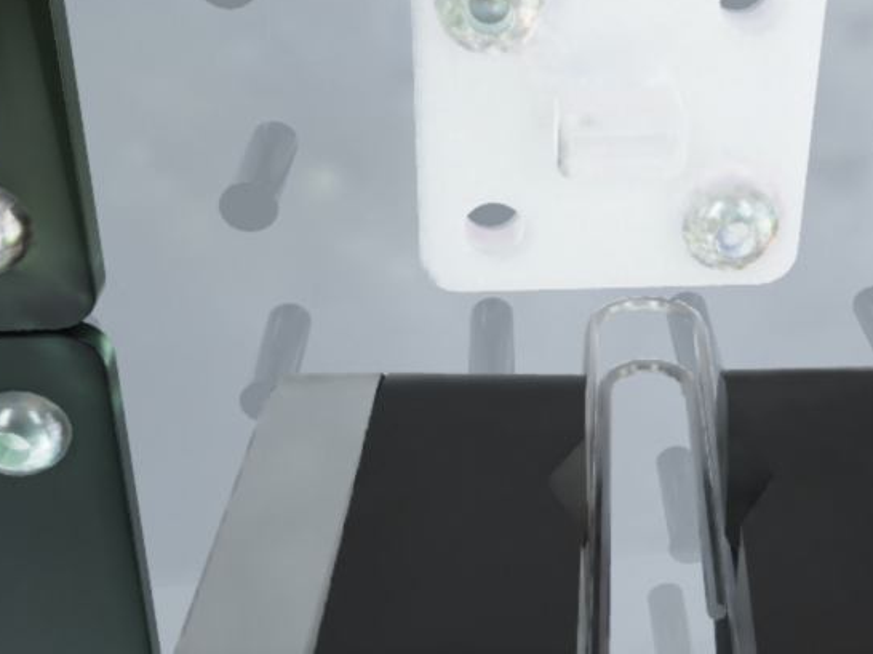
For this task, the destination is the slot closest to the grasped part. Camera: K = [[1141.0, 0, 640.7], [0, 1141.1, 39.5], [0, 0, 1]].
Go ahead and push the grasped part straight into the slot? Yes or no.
No. Swing the grasped part's tail end 4° to the right and 7° away from the viewer, pivoting on its leading end. Turn it 2° clockwise, as seen from its tail end. Move the grasped part 0.001 m to the right and 0.006 m away from the viewer. Then push it straight in.
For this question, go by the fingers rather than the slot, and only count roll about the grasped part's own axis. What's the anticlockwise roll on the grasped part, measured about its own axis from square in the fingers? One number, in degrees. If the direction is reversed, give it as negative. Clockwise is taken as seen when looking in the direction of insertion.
0
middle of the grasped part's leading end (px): [644, 298]
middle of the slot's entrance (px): [623, 146]
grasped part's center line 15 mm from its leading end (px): [650, 435]
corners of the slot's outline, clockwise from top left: [572, 136], [674, 135], [673, 156], [571, 158]
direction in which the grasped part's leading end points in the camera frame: [-0.02, -0.27, 0.96]
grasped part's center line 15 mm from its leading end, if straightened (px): [677, 460]
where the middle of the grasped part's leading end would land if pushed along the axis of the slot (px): [601, 91]
